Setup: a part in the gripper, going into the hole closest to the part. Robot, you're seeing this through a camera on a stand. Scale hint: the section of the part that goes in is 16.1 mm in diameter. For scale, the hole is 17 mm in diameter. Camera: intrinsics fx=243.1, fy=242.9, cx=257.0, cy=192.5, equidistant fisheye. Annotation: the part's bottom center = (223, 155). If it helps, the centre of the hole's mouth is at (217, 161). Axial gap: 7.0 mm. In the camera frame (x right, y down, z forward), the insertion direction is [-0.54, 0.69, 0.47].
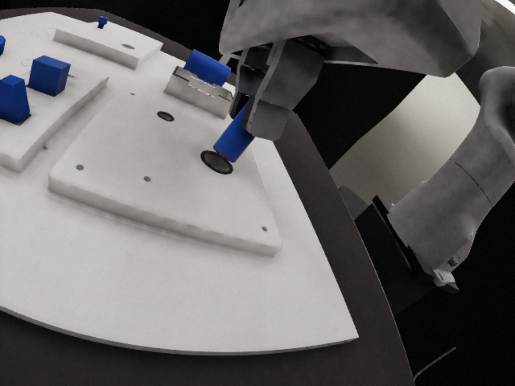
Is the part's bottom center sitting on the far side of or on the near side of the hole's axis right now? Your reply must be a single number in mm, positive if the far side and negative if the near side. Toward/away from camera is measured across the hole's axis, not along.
-2
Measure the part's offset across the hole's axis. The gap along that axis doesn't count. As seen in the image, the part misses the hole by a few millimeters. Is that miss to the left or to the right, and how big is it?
To the right, 1 mm
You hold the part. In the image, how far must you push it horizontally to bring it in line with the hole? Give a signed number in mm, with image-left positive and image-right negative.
+1 mm
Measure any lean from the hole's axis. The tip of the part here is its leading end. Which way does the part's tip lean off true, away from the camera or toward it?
Toward
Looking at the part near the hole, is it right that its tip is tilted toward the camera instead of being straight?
Yes
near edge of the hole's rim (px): (213, 167)
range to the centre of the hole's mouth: 14.6 cm
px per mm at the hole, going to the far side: 0.8
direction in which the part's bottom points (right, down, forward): [-0.62, 0.76, 0.19]
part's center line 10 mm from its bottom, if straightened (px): (232, 141)
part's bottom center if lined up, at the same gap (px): (222, 153)
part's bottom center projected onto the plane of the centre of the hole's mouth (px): (217, 164)
